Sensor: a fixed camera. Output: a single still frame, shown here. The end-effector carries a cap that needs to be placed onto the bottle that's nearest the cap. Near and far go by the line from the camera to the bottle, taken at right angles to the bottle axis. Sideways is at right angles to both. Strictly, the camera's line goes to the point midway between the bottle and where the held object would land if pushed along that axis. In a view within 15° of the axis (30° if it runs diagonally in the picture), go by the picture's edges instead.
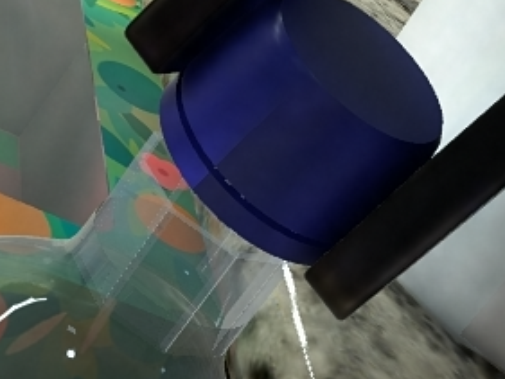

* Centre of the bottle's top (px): [221, 196]
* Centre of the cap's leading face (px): [255, 168]
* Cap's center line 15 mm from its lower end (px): [328, 95]
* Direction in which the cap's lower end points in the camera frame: [-0.56, 0.65, 0.51]
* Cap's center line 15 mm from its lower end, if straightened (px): [320, 79]
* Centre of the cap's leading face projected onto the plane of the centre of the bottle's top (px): [233, 198]
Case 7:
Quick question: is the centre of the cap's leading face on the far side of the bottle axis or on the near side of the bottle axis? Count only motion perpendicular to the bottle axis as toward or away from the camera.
Far side
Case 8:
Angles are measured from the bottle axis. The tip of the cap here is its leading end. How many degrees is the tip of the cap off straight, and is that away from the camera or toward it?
9°, away from the camera
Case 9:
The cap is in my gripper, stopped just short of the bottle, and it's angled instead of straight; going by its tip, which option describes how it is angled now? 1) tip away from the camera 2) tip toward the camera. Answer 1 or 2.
1
